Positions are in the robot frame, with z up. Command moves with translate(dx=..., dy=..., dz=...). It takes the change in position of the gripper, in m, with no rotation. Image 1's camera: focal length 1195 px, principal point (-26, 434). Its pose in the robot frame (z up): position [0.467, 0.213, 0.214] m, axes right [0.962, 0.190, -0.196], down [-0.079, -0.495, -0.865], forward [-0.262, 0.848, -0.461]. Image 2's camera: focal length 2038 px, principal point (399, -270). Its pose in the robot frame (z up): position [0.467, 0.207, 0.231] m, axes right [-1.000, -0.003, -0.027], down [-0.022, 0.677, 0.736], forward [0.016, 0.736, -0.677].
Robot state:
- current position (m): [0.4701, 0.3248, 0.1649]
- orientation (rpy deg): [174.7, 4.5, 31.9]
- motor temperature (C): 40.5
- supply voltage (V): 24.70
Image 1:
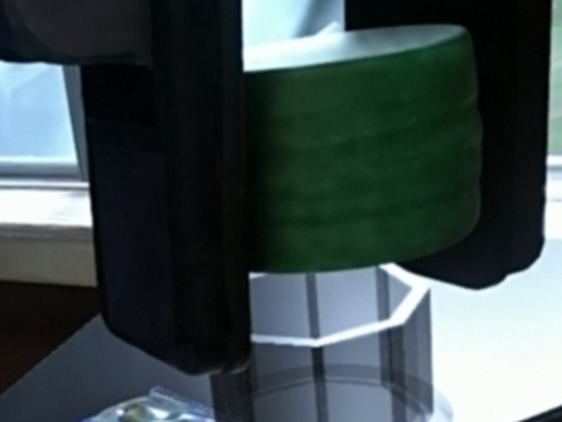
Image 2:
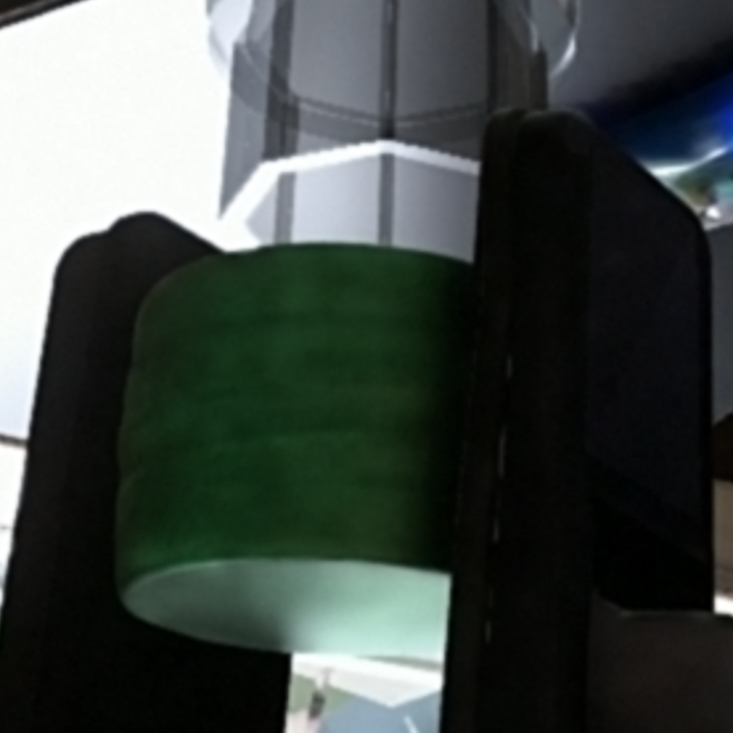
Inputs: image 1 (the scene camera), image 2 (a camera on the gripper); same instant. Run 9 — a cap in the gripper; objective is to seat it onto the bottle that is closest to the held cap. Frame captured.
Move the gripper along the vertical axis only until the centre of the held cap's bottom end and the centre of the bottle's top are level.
translate(dx=0.0000, dy=0.0000, dz=-0.0056)
